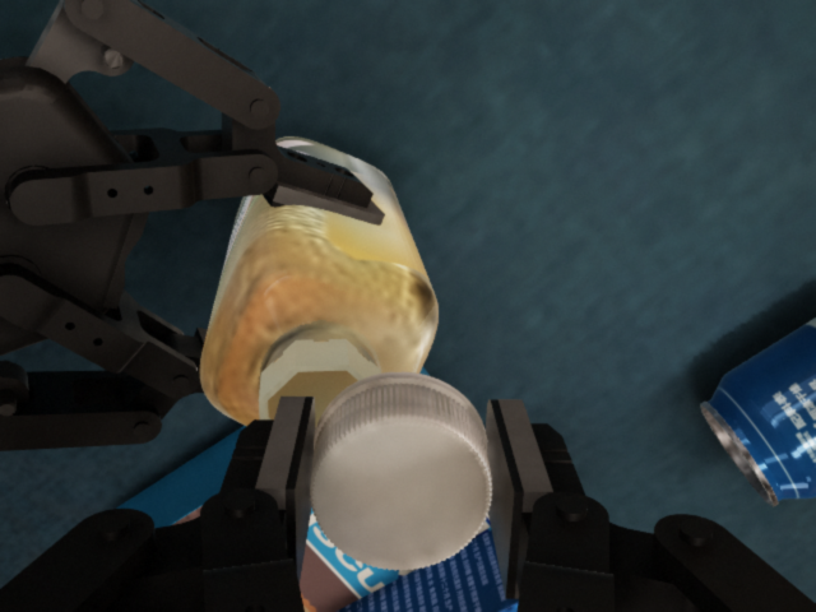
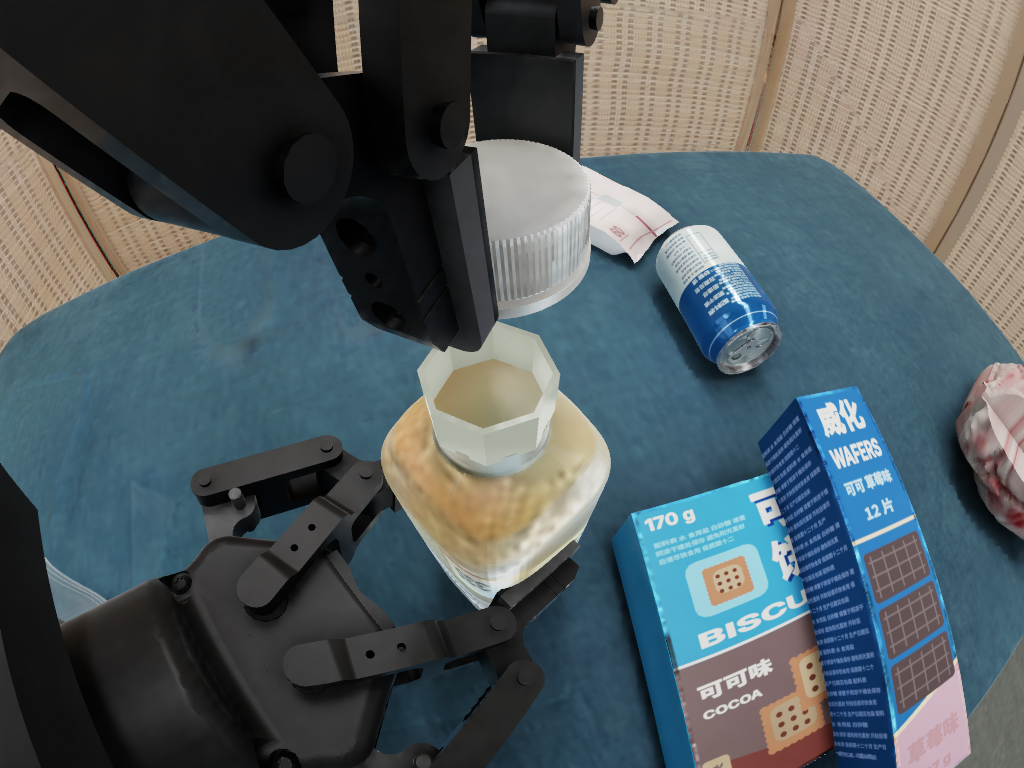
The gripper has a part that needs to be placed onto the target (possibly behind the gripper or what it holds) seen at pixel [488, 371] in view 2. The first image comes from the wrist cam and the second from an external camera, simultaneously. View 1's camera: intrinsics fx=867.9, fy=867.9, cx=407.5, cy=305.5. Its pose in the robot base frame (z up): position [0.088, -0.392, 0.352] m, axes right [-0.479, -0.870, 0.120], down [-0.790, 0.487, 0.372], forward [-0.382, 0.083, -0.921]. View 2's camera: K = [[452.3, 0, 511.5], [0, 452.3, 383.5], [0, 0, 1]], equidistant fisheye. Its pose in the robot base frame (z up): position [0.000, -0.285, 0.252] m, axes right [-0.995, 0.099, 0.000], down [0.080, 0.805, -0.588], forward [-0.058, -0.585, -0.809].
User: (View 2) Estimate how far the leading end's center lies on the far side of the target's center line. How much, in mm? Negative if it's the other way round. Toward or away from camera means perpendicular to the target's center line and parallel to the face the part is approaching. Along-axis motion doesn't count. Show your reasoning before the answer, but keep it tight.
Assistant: View 2: leading end at (500, 252), target at (488, 371)
View 1: leading end at (399, 450), target at (323, 422)
Let g be the gap along the axis, d the offset away from view 2's camera, and s the offset to the right in view 2
s ≈ 3.7 mm
In view 2 it looks 24.4 mm out along the axis: 0.61 g + 0.79 d - 0.02 s = 24.4
In view 1 it looks 7.1 mm out along the axis: 0.49 g - 0.37 d + 0.79 s = 7.1
Solving: g = 20.2 mm, d = 15.4 mm
So: +15.4
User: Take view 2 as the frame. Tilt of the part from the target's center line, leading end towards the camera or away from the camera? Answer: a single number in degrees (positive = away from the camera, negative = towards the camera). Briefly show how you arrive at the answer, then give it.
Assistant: Leading end at (500, 252)
10 mm back along its center line: (496, 214)
If it were straight, that would be at (499, 212)
The difference has a component of 2.0 px towards the camera
At about 2.72 px/mm, that's 2.0 / 2.72 = 0.7 mm
Its back end leans asin(0.7 / 10) = 4° that way, so its leading end points away from the camera
So: +4
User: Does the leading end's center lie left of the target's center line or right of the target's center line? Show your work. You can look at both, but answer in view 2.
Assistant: Leading end at (500, 252), target at (488, 371)
Gap along the axis ≈ 20.2 mm
Pushed straight on, it lands at (502, 319)
Its miss has a component of 16.2 px right
Scale that way ≈ 4.39 px/mm
Offset = 16.2 / 4.39 = 3.7 mm
So: Right
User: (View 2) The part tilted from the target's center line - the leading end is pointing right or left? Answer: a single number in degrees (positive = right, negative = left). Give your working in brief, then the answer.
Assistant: Leading end at (500, 252)
10 mm back along its center line: (496, 214)
If it were straight, that would be at (499, 212)
The difference has a component of 3.1 px left
At about 5.2 px/mm, that's 3.1 / 5.2 = 0.6 mm
Its back end leans asin(0.6 / 10) = 3° that way, so its leading end points right
So: +3
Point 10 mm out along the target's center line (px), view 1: (325, 444)
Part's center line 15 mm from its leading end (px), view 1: (401, 489)
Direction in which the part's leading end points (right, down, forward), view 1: [-0.03, -0.36, 0.93]
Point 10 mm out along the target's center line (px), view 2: (486, 340)
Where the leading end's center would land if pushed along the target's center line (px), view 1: (390, 404)
